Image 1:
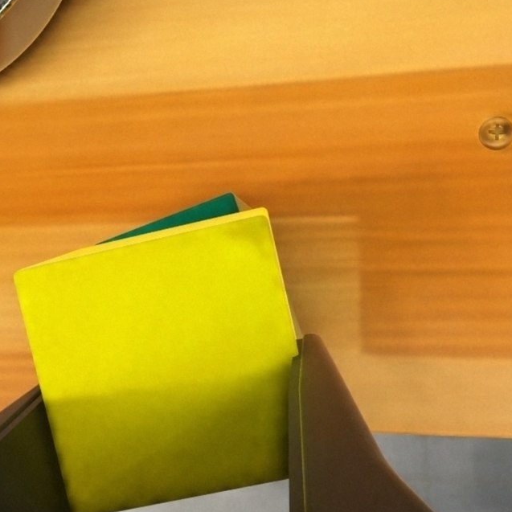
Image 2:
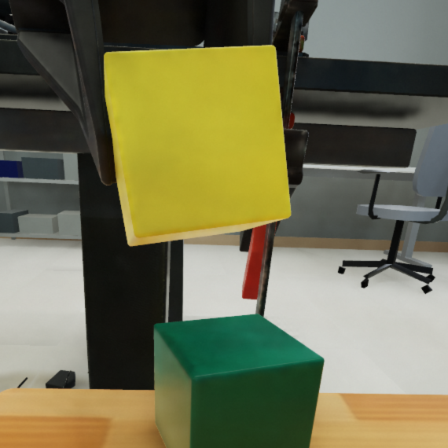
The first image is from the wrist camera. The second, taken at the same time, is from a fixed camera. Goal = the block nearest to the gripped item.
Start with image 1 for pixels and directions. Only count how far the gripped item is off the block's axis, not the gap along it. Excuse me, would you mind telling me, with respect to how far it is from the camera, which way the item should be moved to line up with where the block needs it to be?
Farther from the camera

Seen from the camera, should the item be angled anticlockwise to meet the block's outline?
Yes

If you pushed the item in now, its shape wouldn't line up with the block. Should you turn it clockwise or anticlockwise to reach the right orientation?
Turn it anticlockwise.

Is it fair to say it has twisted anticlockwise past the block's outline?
No

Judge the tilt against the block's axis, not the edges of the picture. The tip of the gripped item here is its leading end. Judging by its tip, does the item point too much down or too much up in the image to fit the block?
up

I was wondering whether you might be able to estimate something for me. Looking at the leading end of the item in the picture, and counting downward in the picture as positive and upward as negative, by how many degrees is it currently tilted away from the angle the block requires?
-10°

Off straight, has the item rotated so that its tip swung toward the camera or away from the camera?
Away from the camera

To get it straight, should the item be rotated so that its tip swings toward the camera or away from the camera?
Toward the camera

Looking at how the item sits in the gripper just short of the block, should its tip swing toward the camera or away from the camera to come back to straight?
Its tip should swing 11° toward the camera.

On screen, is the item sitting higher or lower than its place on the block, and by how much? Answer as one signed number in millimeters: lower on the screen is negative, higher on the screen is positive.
-5.2 mm

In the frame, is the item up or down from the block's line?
It's down from the line in the frame.

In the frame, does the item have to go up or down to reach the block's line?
It has to go up in the frame.
